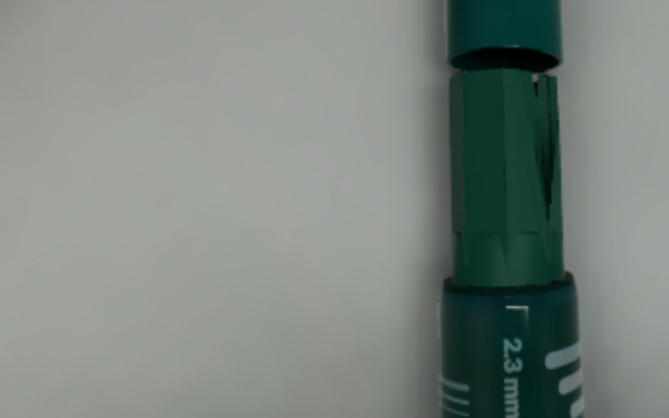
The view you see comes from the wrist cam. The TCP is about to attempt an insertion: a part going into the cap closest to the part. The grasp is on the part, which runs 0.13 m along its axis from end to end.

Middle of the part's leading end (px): (503, 77)
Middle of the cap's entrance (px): (504, 62)
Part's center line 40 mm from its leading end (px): (511, 359)
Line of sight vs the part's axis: 81°
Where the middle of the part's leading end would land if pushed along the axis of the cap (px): (503, 54)
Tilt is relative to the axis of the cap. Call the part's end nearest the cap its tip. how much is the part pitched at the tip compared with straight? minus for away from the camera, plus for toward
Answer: +3°
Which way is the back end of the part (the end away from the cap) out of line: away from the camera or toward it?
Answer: Away from the camera
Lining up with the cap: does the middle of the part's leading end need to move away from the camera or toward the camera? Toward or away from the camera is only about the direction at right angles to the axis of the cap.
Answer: Away
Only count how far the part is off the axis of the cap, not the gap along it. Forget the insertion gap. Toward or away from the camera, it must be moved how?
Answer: Away from the camera
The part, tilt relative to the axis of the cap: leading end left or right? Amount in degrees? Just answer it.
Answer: 0°
